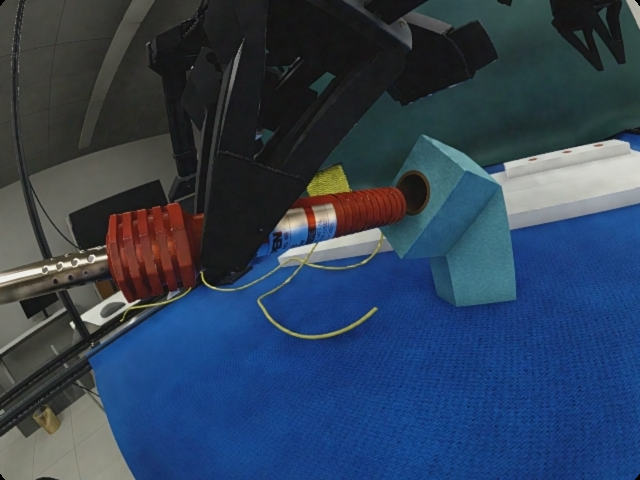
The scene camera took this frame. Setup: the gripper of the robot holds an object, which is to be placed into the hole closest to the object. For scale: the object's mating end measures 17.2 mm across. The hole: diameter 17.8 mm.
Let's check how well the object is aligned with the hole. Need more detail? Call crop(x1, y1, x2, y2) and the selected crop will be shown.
crop(250, 80, 480, 310)
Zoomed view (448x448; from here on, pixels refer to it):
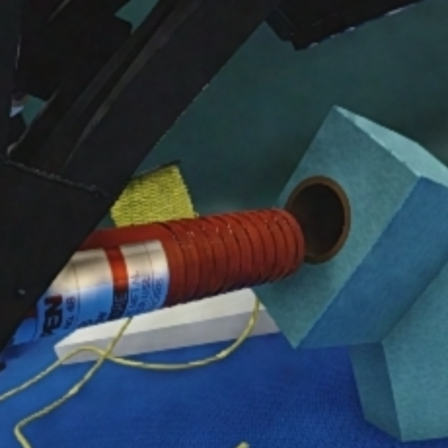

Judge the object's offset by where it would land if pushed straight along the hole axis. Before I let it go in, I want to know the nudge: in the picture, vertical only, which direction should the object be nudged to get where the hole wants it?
Up

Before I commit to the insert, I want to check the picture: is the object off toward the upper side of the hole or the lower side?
It's off toward the lower side in the picture.

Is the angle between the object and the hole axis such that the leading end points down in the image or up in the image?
Up

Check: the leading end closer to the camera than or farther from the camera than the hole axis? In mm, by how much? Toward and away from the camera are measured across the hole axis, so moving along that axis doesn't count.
Farther, 3.1 mm

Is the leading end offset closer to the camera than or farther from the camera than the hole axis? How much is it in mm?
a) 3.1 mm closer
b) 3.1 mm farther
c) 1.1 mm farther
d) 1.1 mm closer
b

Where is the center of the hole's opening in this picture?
(315, 219)

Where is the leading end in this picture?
(279, 243)

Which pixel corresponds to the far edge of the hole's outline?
(288, 216)

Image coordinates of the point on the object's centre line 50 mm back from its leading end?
(92, 277)

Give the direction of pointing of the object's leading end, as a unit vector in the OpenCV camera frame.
[0.83, -0.20, 0.52]

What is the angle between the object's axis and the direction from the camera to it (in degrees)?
42°

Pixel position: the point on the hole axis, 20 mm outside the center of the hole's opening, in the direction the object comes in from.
(257, 209)

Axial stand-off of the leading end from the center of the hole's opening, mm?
8.3 mm

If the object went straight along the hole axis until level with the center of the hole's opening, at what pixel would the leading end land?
(301, 246)
